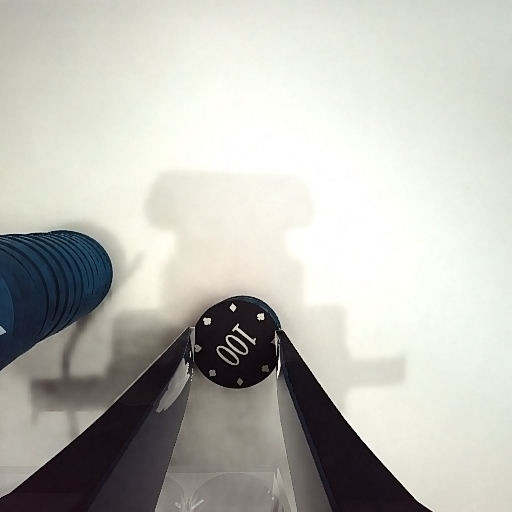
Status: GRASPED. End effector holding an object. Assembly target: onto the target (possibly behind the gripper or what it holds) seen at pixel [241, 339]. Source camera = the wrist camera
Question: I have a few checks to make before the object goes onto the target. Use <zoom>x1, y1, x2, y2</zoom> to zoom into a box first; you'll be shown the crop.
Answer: <zoom>150, 260, 340, 450</zoom>
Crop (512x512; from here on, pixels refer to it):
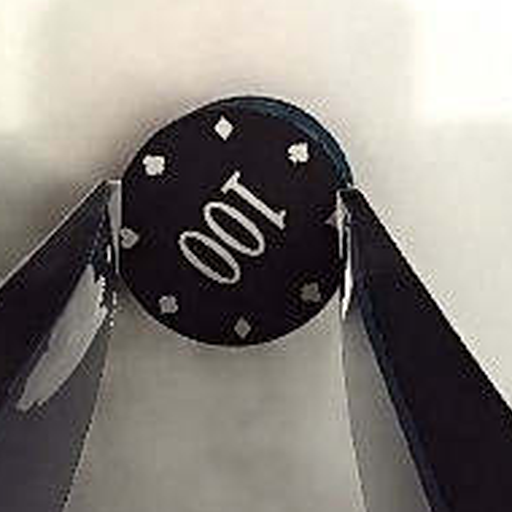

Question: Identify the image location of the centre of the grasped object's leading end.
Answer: (234, 221)

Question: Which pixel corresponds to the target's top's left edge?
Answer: (132, 240)

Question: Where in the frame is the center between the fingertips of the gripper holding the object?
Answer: (234, 215)

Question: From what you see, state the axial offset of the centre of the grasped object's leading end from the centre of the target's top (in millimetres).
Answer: 5.7 mm

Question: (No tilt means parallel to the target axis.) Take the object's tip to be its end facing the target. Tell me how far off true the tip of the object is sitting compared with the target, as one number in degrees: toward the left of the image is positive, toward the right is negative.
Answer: -8°

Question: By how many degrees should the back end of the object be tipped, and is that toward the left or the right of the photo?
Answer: 8°, toward the right.

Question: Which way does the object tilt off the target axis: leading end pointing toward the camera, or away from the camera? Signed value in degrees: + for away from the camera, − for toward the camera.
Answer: -3

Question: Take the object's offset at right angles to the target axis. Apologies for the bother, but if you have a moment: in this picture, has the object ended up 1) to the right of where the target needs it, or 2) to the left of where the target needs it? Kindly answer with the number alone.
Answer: 2

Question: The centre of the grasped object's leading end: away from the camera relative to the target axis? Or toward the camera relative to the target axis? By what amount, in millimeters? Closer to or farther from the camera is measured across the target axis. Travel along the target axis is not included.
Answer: Toward, 1.4 mm
